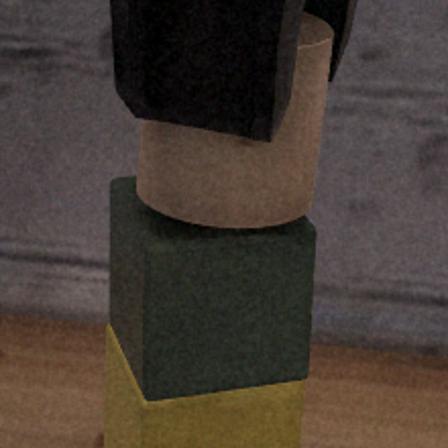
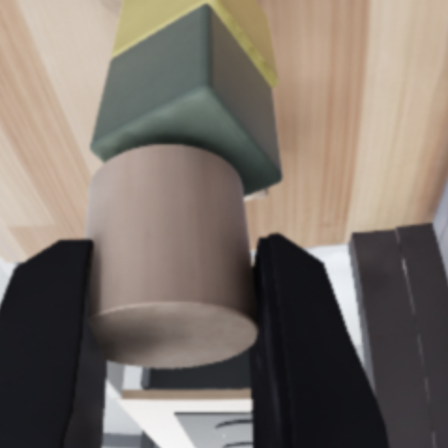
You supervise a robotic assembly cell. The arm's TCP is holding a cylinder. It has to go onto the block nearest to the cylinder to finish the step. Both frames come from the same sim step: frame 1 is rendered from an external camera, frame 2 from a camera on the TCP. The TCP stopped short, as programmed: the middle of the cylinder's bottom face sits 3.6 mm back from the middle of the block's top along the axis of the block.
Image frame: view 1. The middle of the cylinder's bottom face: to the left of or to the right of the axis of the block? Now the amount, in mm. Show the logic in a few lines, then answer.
Leading end at (225, 193), block at (210, 200)
Gap along the axis ≈ 3.6 mm
Pushed straight on, it lands at (224, 214)
Its miss has a component of 13.7 px to the right
Scale that way ≈ 6.2 px/mm
Offset = 13.7 / 6.2 = 2.2 mm
=> Right, 2.2 mm
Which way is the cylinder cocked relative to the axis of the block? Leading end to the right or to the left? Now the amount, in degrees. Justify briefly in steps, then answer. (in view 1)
Leading end at (225, 193)
10 mm back along its center line: (230, 134)
If it were straight, that would be at (227, 135)
The difference has a component of 2.8 px to the right
At about 6.37 px/mm, that's 2.8 / 6.37 = 0.4 mm
Its tail end leans asin(0.4 / 10) = 2° that way, so its leading end points to the left
=> Left, 2 degrees
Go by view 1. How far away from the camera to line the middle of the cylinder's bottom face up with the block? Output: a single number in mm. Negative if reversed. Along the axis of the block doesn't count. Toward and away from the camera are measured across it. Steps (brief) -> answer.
View 1: leading end at (225, 193), block at (210, 200)
View 2: leading end at (165, 195), block at (188, 168)
Let g be the gap along the axis, d the offset away from view 1's camera, and s the offset to the right in view 1
s ≈ 2.2 mm
In view 1 it looks 1.2 mm out along the axis: 0.91 g + 0.42 d = 1.2
In view 2 it looks -4.1 mm across the axis (right is positive): 0.95 d + 0.31 s = -4.1
Solving: g = 3.6 mm, d = -5.0 mm
=> 5.0
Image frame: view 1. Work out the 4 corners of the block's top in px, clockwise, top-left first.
(108, 174), (267, 161), (319, 227), (145, 244)
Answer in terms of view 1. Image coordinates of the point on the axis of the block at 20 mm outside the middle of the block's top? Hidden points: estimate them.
(215, 85)
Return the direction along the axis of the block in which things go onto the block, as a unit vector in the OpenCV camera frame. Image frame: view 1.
[-0.07, 0.94, 0.33]
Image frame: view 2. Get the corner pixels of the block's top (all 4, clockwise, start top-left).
(84, 151), (208, 88), (286, 185), (173, 227)
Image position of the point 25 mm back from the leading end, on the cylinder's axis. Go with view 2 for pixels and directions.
(167, 321)
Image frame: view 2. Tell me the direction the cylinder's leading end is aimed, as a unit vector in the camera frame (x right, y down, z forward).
[0.00, -0.76, 0.65]
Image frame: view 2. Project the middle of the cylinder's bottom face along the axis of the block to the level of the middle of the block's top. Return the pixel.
(166, 180)
